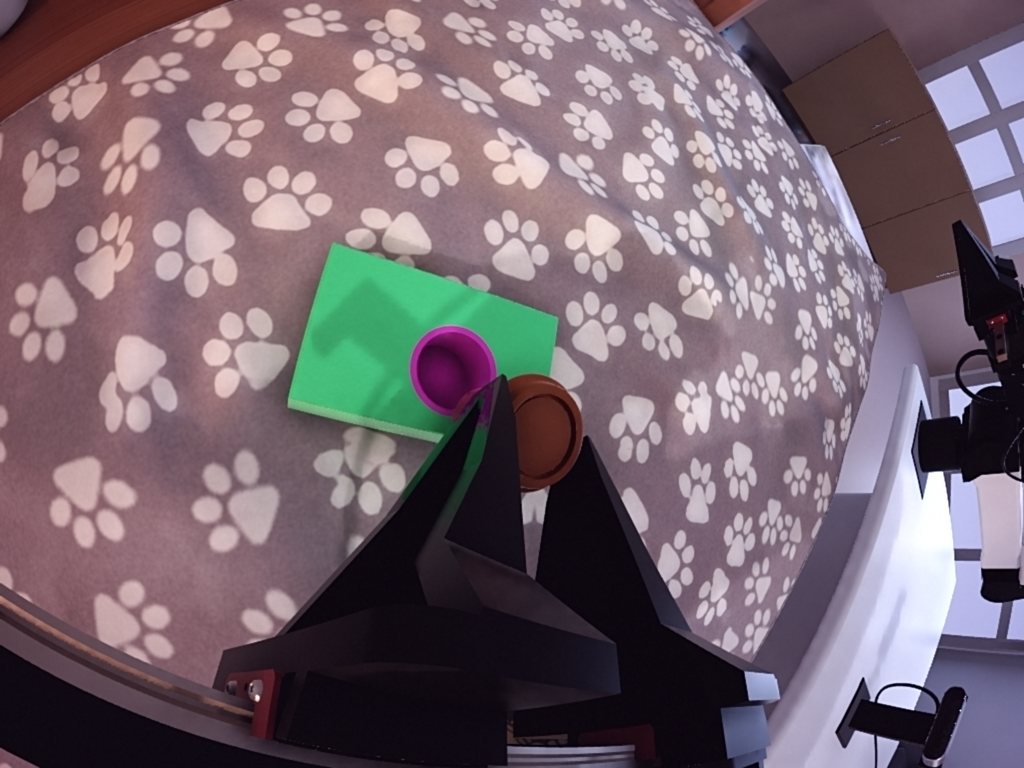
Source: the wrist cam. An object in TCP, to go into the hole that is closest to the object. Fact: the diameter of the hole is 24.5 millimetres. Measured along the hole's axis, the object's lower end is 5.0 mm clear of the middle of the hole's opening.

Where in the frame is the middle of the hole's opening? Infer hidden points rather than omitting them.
(454, 370)
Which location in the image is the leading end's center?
(479, 420)
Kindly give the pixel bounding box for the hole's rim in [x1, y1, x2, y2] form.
[416, 331, 490, 410]
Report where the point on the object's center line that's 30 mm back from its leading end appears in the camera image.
(538, 435)
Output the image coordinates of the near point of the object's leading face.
(450, 430)
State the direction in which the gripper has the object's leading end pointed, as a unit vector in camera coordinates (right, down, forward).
[-0.54, -0.06, 0.84]
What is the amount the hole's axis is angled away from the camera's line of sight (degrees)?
23°
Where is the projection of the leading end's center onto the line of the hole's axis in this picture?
(460, 367)
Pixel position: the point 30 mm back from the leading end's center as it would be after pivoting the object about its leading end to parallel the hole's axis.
(528, 411)
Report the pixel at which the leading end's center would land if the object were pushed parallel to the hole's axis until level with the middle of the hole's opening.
(473, 421)
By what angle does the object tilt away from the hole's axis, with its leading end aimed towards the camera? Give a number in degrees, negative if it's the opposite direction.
2
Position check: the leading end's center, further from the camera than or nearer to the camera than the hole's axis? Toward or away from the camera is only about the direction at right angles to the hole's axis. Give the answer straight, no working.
further
